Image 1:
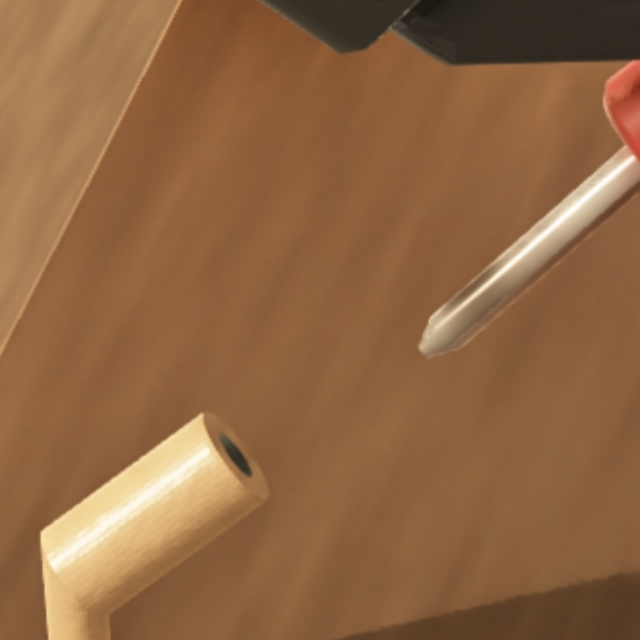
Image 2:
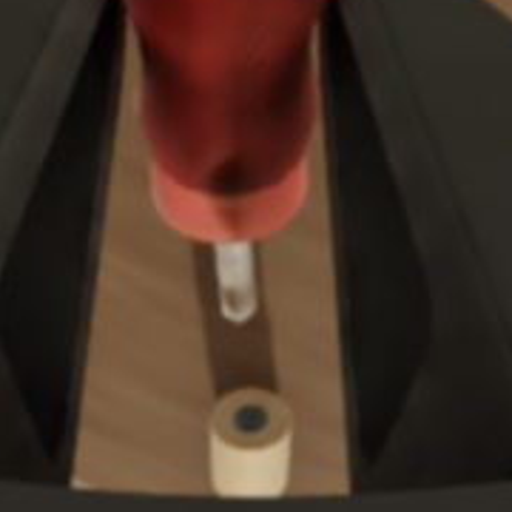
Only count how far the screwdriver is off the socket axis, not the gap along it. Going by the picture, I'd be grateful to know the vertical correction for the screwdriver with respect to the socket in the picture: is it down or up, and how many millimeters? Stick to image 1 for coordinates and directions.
Up, 3.0 mm
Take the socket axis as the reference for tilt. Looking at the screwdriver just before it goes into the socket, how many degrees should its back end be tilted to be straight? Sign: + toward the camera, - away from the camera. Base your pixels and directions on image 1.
-2°
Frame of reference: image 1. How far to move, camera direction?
4.8 mm toward the camera.
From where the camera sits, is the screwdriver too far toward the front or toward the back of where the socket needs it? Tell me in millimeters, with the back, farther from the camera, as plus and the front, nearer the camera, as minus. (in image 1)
+4.8 mm
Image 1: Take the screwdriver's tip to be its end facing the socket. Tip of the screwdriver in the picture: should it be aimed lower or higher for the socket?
higher
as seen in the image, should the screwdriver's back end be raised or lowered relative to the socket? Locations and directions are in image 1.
it should be lowered.
